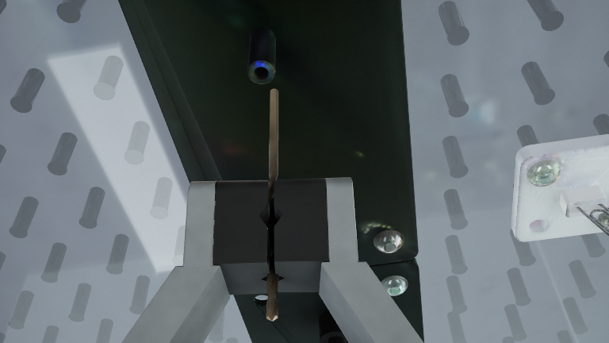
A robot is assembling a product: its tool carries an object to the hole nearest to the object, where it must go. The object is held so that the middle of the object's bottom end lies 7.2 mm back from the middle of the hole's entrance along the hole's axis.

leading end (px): (274, 91)
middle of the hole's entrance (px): (261, 73)
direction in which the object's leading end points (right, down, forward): [-0.03, -0.72, 0.69]
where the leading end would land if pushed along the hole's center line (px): (274, 74)
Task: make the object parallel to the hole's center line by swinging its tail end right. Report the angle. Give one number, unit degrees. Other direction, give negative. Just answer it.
0
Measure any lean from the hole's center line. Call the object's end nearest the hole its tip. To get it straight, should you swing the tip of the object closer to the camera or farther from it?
farther
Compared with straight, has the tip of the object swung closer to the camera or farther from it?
closer
